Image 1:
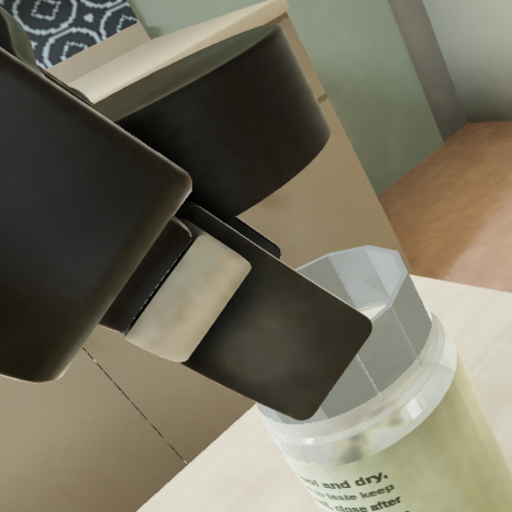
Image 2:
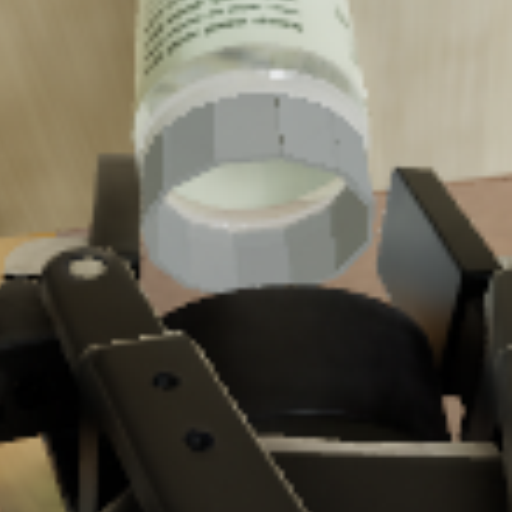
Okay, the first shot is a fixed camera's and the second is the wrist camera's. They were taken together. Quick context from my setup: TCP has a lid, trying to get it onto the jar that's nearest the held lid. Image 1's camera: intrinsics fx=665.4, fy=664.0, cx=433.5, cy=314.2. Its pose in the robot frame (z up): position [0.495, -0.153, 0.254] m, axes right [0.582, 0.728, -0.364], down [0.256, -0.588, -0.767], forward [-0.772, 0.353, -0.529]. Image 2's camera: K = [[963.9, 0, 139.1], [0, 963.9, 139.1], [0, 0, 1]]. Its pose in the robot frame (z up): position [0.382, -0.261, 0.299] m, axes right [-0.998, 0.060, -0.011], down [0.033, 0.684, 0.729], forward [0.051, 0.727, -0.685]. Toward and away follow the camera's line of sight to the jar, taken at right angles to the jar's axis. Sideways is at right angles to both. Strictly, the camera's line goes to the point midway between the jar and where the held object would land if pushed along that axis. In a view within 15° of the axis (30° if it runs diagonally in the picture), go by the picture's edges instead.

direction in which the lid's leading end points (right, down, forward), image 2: [0.00, -0.73, 0.68]
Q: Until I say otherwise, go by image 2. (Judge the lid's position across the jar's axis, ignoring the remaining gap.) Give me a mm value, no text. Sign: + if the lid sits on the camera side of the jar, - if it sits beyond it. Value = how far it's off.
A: 5
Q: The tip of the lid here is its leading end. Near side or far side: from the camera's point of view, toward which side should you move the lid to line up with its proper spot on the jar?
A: Far side
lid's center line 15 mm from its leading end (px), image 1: (166, 113)
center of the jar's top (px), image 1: (313, 303)
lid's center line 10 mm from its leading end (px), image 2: (279, 432)
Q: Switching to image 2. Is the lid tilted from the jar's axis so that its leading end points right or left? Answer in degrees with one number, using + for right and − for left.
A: 0
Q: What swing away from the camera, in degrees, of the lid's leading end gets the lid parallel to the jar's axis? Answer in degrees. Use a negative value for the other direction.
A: 0
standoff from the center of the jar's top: 31 mm
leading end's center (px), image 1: (213, 188)
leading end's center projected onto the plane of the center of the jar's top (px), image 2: (258, 214)
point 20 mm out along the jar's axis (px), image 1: (266, 224)
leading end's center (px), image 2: (273, 372)
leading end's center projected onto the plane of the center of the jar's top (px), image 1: (294, 318)
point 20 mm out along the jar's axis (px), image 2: (267, 327)
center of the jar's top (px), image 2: (259, 232)
